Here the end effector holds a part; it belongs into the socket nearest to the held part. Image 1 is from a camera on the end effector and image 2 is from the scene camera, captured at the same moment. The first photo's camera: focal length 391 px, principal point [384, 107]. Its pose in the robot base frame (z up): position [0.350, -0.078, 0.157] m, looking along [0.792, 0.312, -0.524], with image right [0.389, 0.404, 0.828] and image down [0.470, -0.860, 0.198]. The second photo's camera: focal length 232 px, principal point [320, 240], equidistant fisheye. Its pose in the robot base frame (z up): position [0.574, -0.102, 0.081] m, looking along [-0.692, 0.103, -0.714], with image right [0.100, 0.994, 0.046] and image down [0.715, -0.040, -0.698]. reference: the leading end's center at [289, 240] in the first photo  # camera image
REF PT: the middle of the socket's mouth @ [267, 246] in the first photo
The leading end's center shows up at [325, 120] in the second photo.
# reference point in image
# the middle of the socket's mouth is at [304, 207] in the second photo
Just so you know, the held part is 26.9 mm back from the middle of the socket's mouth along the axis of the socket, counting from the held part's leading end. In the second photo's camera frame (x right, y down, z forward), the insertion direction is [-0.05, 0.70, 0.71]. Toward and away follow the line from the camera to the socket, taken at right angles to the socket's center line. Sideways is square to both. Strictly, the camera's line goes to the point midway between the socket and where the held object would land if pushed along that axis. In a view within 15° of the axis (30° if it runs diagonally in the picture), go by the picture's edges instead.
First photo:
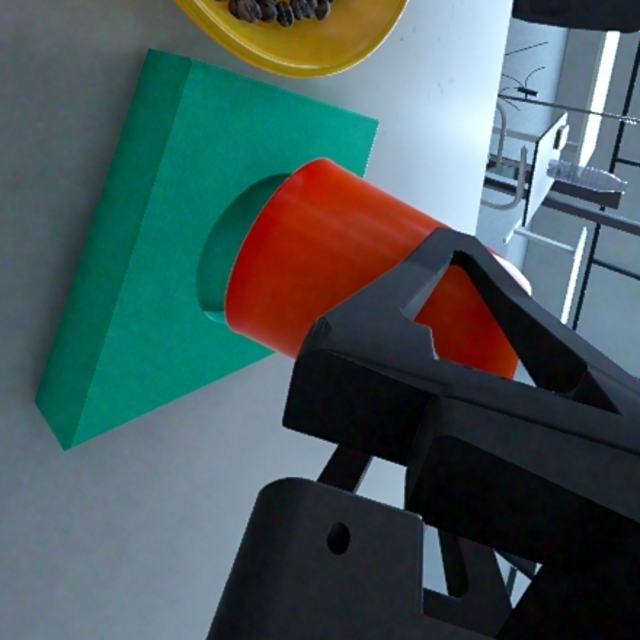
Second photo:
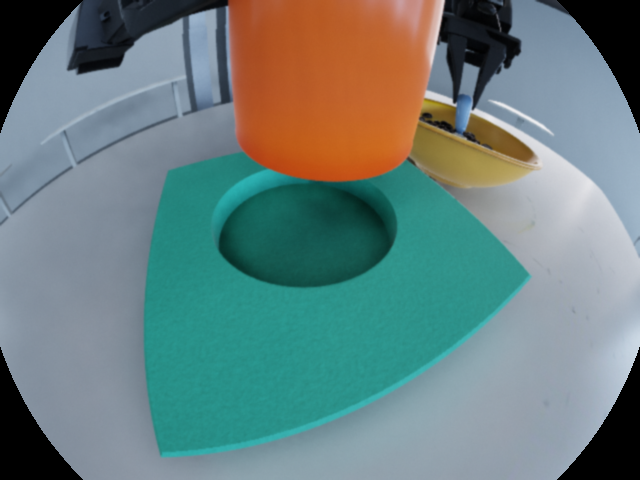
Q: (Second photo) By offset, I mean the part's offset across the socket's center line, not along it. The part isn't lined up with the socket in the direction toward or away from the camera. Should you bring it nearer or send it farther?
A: Nearer

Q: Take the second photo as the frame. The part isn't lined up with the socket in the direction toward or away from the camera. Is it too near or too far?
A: Too far

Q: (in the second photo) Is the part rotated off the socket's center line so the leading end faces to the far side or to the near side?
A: Far side

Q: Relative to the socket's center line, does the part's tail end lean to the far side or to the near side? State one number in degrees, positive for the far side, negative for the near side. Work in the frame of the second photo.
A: -15

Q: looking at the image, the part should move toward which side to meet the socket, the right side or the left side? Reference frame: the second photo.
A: the left side
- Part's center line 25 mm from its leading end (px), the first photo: [344, 268]
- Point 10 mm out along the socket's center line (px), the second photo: [304, 184]
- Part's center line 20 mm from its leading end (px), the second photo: [329, 74]
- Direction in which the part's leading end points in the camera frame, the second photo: [-0.05, 0.49, 0.87]
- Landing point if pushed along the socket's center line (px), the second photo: [321, 177]
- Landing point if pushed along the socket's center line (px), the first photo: [246, 216]

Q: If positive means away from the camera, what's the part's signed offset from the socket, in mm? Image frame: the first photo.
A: -23 mm
